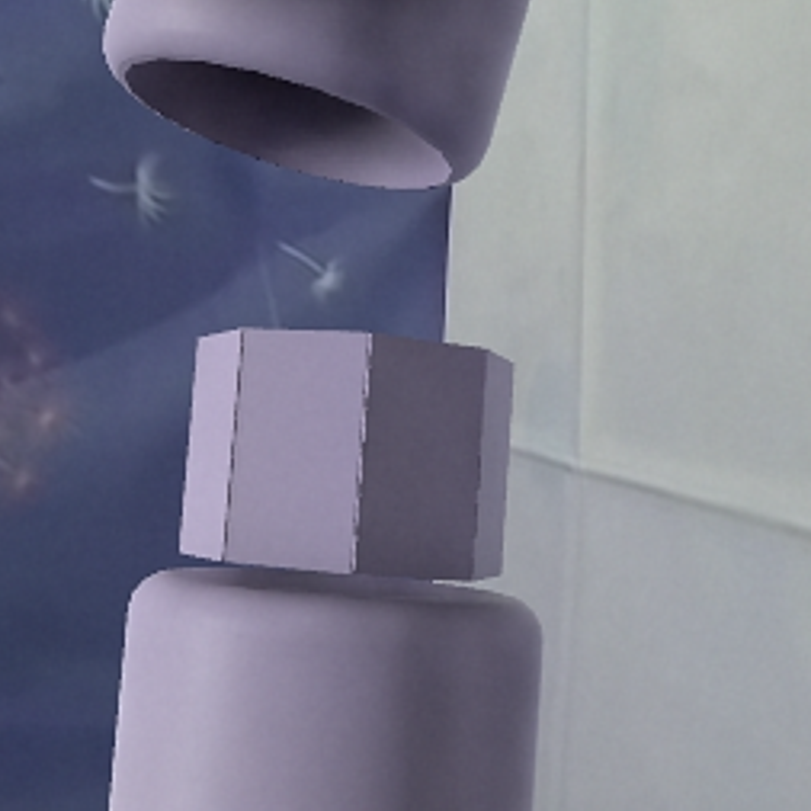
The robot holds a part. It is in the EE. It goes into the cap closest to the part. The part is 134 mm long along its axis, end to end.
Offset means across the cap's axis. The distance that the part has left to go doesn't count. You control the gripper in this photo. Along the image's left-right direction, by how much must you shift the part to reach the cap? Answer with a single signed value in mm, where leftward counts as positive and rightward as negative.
+6.9 mm

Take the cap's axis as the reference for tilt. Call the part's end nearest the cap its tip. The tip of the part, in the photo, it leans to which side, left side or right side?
left
